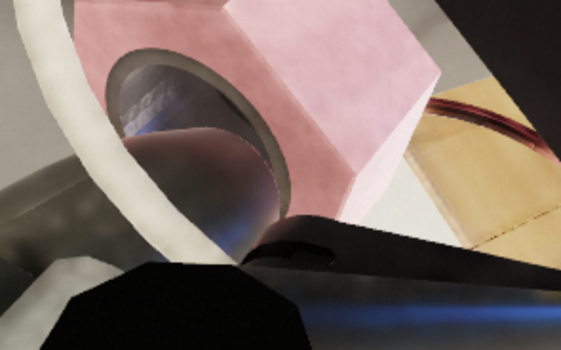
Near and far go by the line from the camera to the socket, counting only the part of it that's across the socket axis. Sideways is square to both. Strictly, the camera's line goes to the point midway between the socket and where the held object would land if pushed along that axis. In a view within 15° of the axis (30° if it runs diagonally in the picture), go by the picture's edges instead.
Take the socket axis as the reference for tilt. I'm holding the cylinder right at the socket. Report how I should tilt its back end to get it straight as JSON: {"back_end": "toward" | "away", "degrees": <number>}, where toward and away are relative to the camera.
{"back_end": "away", "degrees": 16.0}

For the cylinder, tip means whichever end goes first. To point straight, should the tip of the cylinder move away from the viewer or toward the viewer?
toward

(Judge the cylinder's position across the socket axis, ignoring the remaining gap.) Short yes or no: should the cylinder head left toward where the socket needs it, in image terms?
Yes

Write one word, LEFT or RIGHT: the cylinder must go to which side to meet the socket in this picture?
LEFT

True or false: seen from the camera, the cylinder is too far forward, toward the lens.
True

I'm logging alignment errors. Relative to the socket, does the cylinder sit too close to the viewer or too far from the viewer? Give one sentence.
It sits too close to the viewer.
